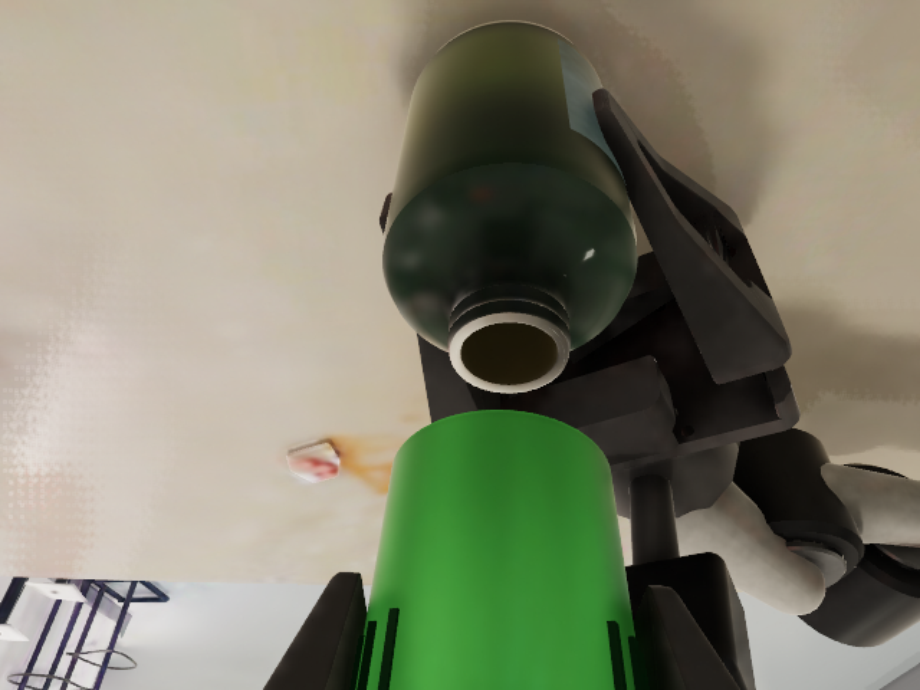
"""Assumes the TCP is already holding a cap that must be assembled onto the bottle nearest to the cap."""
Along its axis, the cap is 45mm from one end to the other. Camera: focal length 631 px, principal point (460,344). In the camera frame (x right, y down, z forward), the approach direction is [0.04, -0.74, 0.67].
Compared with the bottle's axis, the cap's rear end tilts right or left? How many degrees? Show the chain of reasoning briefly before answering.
Leading end at (500,481)
30 mm back along its center line: (497,668)
If it were straight, that would be at (499,676)
The difference has a component of 1.9 px left
At about 7.45 px/mm, that's 1.9 / 7.45 = 0.3 mm
Its rear end leans asin(0.3 / 30) = 1° that way, so its leading end points right
Final answer: left, 1°
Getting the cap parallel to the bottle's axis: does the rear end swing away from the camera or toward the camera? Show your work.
If it were straight, the cap would be seen about 60° from end-on
It's seen about 54° from end-on
Its rear end leans 60 - 54 = 6° toward the camera, so its leading end points away from the camera
Final answer: away
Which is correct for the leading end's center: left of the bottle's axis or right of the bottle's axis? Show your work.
Leading end at (500,481), bottle at (508,358)
Gap along the axis ≈ 32.8 mm
Pushed straight on, it lands at (500,337)
Its miss has a component of 8.6 px left
Scale that way ≈ 4.85 px/mm
Offset = 8.6 / 4.85 = 1.8 mm
Final answer: left
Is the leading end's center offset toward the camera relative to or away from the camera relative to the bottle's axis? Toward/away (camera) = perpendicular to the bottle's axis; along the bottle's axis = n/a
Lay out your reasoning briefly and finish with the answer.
Leading end at (500,481), bottle at (508,358)
Gap along the axis ≈ 32.8 mm
Pushed straight on, it lands at (500,337)
Its miss has a component of 20.5 px toward the camera
Scale that way ≈ 3.23 px/mm
Offset = 20.5 / 3.23 = 6.3 mm
Final answer: toward
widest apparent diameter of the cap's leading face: 220 px
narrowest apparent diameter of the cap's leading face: 131 px
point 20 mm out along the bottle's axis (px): (509,438)
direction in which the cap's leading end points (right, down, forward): [0.06, -0.67, 0.74]
